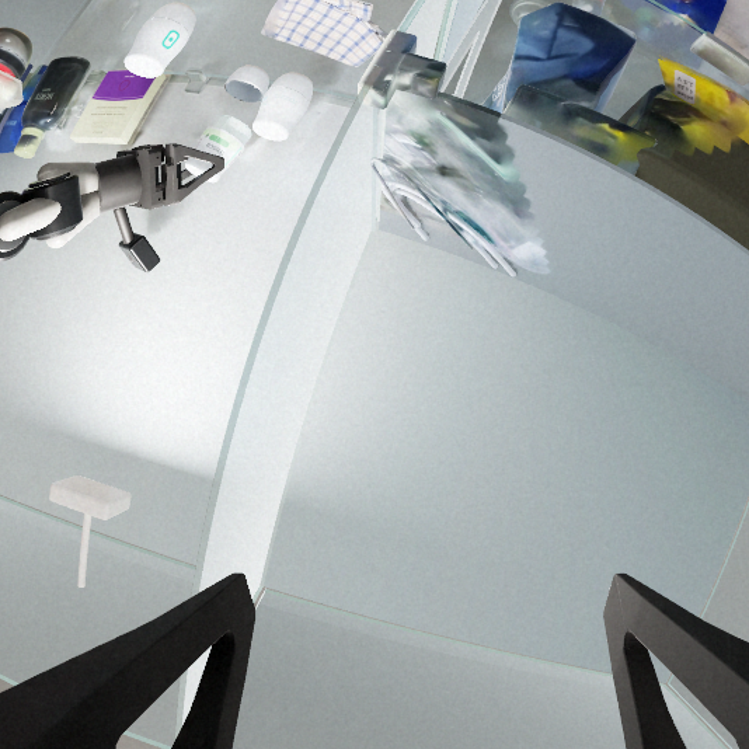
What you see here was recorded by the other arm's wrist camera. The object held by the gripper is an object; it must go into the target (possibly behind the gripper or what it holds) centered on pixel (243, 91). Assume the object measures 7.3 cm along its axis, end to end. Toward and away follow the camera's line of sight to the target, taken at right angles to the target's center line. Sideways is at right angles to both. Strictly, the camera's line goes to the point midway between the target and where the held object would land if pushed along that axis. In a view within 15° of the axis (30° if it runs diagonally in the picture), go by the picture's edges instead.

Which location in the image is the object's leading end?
(236, 125)
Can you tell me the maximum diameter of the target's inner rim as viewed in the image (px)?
38
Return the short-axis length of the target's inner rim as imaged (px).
18
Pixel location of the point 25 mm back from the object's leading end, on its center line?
(223, 141)
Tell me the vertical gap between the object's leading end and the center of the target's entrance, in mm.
53
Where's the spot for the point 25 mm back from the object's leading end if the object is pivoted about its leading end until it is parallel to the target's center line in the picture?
(227, 142)
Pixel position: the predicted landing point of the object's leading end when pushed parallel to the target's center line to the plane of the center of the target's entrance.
(255, 92)
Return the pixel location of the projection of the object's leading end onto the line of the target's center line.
(225, 124)
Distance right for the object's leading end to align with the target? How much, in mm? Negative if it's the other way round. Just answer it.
-13
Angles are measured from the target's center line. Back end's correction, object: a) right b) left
a
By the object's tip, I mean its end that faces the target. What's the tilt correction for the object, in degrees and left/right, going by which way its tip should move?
11° left
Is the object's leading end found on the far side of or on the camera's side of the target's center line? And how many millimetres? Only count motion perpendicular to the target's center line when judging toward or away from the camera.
Hard to tell from this view: probably between 14 mm to the camera's side and 2 mm to the far side. I'd look again from closer, or from another side.
